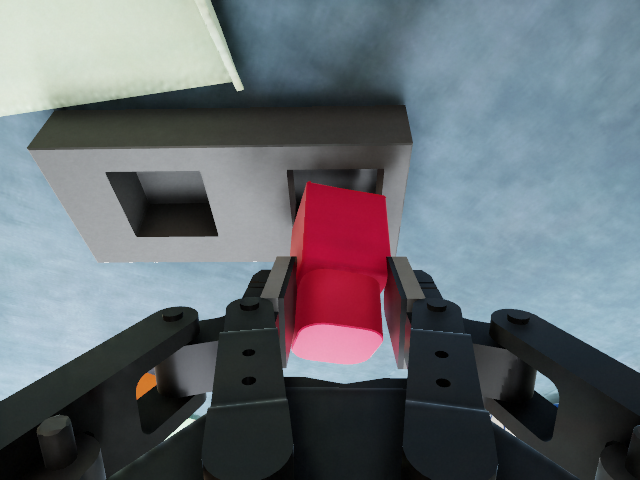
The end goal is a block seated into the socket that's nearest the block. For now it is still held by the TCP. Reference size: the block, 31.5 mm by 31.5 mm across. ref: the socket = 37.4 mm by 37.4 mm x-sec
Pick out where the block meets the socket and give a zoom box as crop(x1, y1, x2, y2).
crop(240, 80, 490, 330)
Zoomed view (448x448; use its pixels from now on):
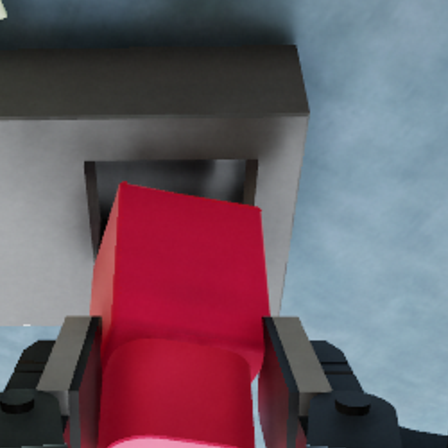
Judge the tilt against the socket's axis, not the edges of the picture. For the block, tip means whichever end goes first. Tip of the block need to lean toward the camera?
No
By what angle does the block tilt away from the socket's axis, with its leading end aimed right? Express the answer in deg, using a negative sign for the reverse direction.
+1
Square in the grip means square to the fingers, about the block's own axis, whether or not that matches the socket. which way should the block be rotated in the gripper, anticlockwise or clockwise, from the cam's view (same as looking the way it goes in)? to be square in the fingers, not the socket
anticlockwise
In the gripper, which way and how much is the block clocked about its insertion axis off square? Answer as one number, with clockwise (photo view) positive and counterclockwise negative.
15°
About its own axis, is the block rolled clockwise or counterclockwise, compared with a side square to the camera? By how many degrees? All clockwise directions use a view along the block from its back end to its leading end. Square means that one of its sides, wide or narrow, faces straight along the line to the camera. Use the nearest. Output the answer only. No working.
Clockwise, 15°
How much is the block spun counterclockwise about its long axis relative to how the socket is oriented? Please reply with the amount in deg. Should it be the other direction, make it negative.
-15
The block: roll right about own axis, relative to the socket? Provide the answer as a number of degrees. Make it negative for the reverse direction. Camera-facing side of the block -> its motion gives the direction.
+15
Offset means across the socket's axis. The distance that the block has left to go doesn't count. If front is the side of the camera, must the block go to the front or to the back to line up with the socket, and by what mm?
To the front, 1.5 mm.
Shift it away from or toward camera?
Toward
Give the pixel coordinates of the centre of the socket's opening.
(171, 223)
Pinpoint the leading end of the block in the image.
(173, 240)
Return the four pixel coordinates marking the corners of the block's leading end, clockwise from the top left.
(120, 179), (262, 207), (217, 293), (92, 271)
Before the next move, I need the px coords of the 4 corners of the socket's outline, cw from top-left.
(83, 161), (258, 158), (247, 278), (95, 279)
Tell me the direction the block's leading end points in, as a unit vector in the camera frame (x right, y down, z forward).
[0.02, -0.78, 0.62]
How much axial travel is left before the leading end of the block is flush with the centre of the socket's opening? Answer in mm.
4.0 mm
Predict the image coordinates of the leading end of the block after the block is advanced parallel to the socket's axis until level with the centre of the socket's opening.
(173, 228)
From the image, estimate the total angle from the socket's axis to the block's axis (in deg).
4°
